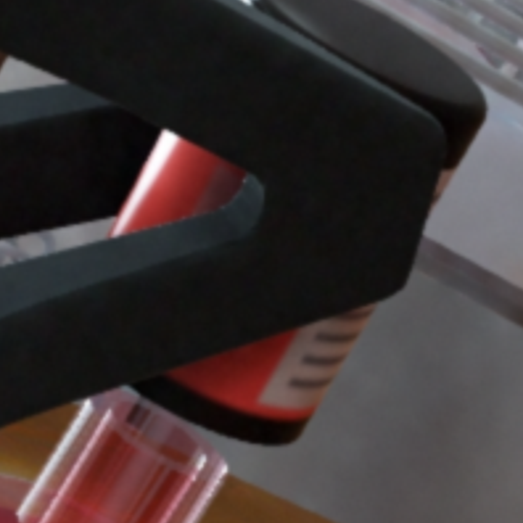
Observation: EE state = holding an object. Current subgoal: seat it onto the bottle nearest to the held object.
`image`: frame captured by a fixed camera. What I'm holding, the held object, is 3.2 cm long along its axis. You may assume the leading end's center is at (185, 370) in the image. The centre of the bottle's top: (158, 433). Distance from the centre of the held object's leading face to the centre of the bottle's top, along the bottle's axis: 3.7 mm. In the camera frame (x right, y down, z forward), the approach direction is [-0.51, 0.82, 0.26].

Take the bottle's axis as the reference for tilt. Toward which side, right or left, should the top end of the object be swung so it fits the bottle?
right
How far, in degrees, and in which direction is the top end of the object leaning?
2.7° to the left
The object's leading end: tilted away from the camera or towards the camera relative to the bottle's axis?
away
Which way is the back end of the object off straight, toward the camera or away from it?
Toward the camera, by 2.6°.
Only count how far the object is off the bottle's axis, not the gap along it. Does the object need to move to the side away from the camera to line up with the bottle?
No
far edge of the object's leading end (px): (207, 334)
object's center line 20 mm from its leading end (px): (300, 163)
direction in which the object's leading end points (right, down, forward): [-0.47, 0.83, 0.30]
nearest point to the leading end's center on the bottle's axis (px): (182, 395)
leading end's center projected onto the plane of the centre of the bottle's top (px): (162, 407)
